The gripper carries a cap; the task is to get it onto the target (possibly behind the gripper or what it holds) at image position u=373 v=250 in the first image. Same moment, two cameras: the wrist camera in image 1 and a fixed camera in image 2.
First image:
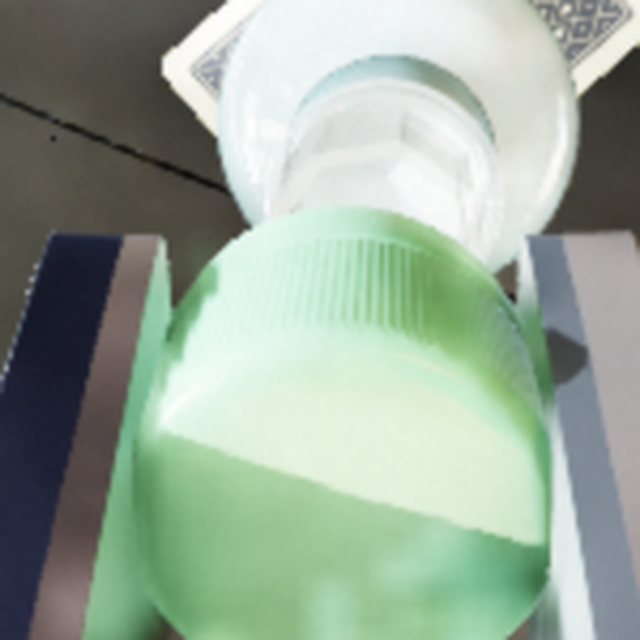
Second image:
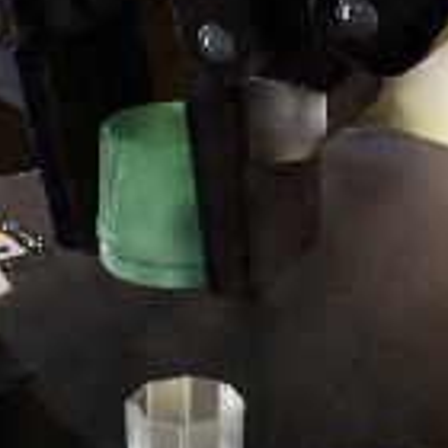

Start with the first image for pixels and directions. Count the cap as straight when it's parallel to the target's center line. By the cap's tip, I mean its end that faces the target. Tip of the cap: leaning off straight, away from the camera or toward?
Toward
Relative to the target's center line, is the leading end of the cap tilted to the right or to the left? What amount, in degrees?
4° left
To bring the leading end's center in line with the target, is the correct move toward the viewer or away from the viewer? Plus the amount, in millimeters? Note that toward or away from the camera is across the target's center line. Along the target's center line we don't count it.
1.6 mm toward
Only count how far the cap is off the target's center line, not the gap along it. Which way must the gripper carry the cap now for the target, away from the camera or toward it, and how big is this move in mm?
Toward the camera, 1.6 mm.
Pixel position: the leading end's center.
(346, 369)
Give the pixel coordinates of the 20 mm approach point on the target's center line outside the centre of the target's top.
(360, 317)
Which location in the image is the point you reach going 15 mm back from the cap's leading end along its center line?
(345, 471)
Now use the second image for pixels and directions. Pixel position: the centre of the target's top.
(184, 401)
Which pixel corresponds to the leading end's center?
(178, 254)
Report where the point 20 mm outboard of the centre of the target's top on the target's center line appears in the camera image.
(185, 294)
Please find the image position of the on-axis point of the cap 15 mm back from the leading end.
(181, 167)
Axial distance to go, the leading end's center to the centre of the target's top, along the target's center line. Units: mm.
27.5 mm
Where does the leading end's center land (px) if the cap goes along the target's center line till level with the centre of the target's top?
(177, 404)
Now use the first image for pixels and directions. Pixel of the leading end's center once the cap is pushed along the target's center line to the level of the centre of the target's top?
(367, 265)
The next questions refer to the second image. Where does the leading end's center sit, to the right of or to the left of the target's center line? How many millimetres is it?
1.3 mm left
